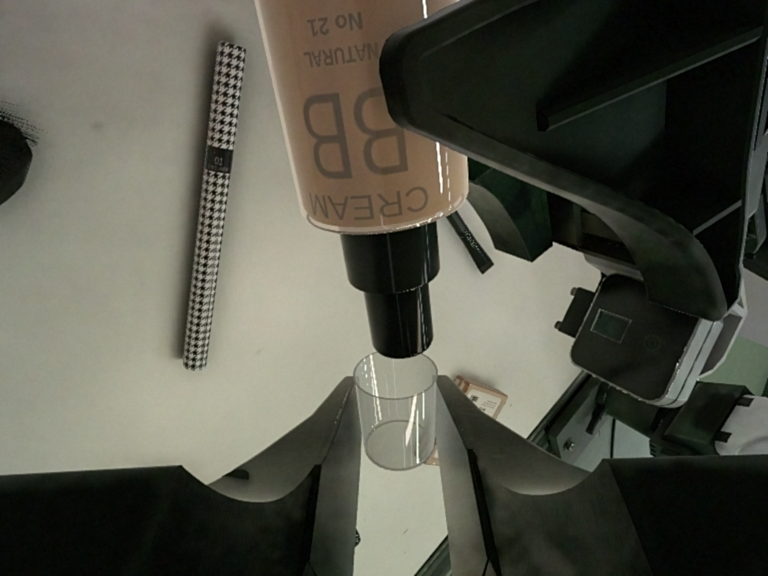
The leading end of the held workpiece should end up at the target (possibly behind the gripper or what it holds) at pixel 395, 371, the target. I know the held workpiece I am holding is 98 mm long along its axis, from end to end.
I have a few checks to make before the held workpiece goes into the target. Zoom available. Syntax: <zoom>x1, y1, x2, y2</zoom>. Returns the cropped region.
<zoom>220, 50, 570, 400</zoom>
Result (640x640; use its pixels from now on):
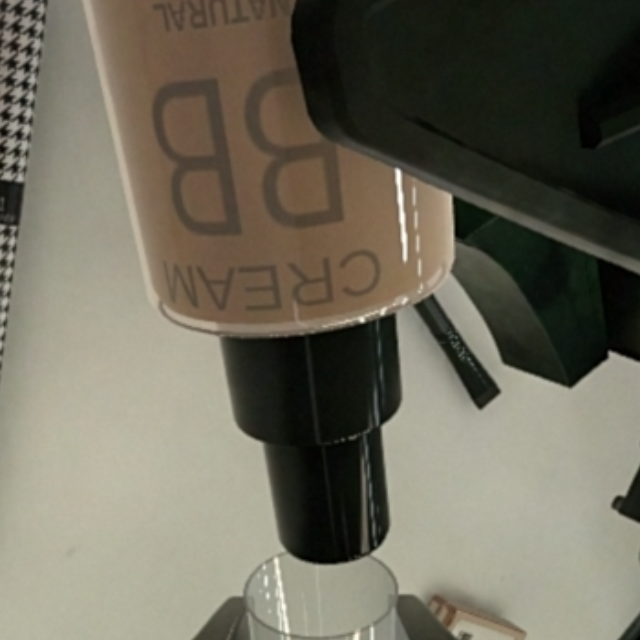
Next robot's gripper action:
Tilt the held workpiece's tail end 4° to the right, pivoting on its leading end. Move the held workpiece 2 mm to the left. Then push it straight in.
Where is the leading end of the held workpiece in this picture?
(334, 535)
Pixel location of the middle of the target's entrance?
(320, 587)
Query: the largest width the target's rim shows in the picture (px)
148 px
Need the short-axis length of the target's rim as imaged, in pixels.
89 px
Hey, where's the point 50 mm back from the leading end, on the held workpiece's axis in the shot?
(288, 182)
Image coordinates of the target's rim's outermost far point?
(319, 546)
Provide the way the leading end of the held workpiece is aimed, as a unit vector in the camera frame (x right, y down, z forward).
[0.13, 0.88, 0.46]
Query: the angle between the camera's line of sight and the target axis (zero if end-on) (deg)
54°
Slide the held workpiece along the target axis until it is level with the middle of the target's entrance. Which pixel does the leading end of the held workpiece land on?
(336, 580)
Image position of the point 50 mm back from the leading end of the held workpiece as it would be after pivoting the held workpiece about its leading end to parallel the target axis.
(320, 176)
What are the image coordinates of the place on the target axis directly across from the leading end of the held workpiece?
(318, 542)
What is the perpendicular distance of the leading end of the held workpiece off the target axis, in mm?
3 mm
